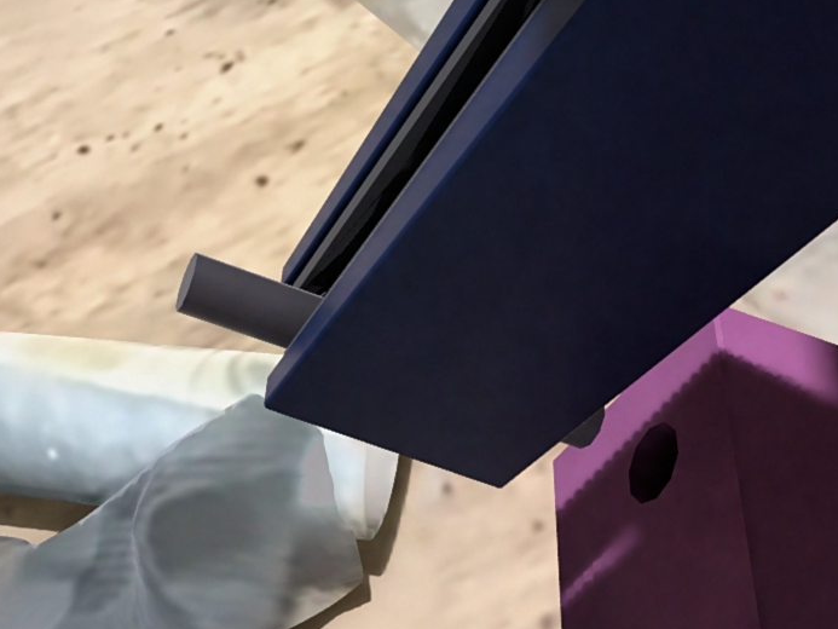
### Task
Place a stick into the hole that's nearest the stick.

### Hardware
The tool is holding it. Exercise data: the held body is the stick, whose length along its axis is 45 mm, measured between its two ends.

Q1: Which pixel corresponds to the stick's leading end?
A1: (589,421)
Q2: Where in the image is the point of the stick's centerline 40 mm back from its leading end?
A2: (234,298)
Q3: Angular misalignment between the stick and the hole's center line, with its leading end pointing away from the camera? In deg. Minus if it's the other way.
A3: 1
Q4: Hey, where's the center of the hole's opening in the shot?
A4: (652,462)
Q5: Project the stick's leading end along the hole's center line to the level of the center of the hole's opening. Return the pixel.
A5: (675,448)
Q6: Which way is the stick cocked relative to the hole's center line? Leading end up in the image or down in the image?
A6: down
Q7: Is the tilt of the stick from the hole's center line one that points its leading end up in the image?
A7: no
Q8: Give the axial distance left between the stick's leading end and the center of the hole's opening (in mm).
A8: 10.5 mm
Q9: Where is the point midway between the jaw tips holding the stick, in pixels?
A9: (396,371)
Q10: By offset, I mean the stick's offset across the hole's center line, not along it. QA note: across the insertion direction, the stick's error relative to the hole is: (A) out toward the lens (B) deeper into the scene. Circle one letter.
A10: A
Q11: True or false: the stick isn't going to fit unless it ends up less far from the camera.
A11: False
